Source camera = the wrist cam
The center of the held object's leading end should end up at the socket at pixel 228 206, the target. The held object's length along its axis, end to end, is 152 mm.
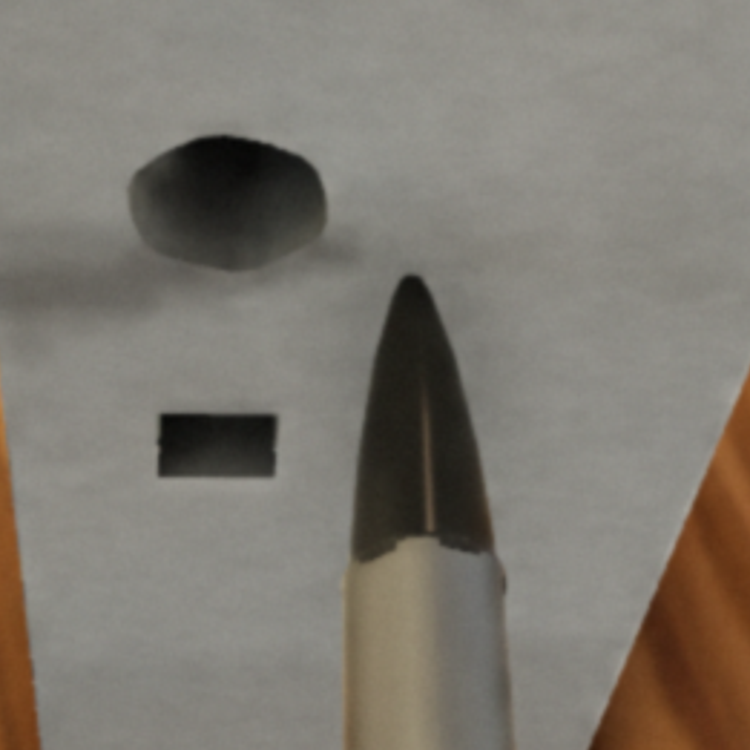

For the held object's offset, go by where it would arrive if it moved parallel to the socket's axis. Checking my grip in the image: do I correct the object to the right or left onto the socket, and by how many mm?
Left, 10.5 mm
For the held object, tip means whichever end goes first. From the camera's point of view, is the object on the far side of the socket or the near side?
The far side
